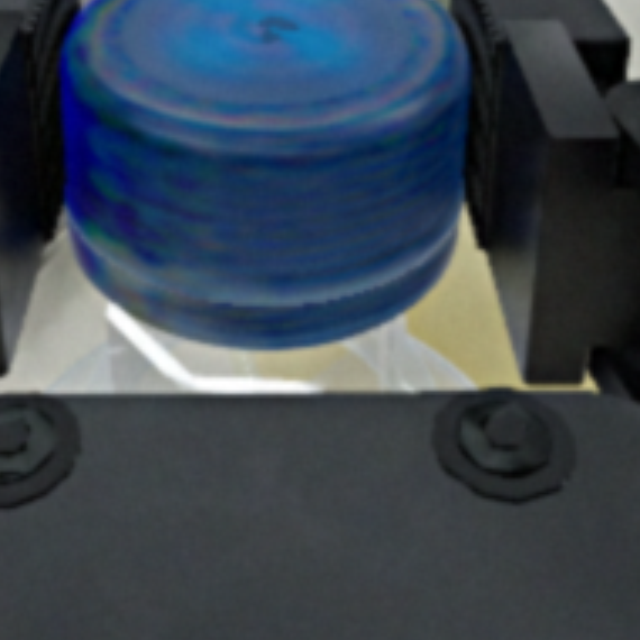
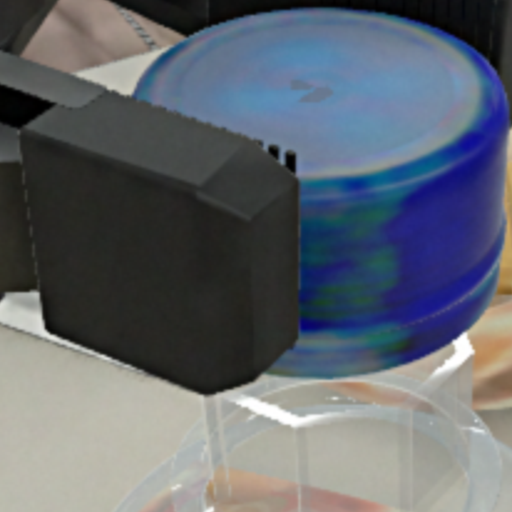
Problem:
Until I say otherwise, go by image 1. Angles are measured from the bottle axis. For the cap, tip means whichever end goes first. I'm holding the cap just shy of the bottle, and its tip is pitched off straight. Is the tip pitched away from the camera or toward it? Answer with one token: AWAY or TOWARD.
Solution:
TOWARD
